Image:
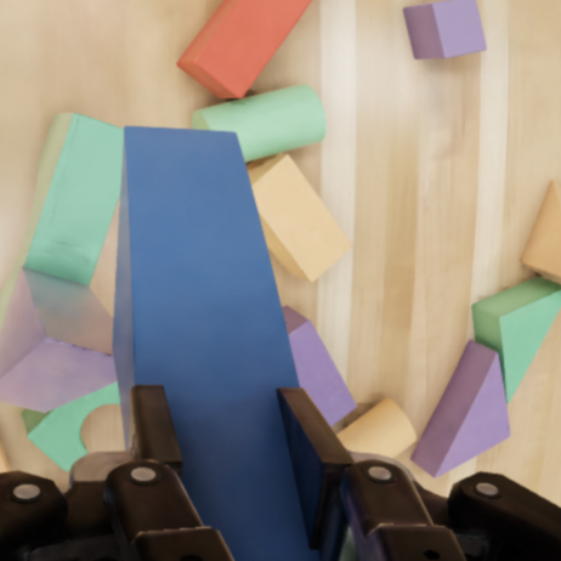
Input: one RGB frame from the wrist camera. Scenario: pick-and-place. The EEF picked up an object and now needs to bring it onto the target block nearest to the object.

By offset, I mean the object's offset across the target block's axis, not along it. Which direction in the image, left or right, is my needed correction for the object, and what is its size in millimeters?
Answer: Left, 4.6 mm

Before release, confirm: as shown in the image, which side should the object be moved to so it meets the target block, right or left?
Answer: Left

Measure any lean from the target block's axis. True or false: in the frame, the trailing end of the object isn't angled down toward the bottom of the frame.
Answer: False

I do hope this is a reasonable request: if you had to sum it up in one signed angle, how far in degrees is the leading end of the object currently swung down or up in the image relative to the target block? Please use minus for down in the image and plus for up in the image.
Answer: +2.8°

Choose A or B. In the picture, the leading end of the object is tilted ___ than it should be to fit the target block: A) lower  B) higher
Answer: B

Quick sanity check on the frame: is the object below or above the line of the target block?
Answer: Above

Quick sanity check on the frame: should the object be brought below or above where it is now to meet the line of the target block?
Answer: Below

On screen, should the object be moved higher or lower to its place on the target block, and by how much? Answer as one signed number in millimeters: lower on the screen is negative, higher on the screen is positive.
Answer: -2.3 mm

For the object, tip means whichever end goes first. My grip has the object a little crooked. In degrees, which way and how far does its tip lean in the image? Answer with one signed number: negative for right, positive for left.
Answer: -9.0°

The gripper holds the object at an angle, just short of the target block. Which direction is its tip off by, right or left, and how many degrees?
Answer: Right, 9.0 degrees

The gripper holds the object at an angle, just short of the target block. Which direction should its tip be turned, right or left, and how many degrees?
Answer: Left, 9.0 degrees

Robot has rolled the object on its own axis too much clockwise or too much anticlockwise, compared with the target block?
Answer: anticlockwise

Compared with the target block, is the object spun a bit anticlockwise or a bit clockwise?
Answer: anticlockwise
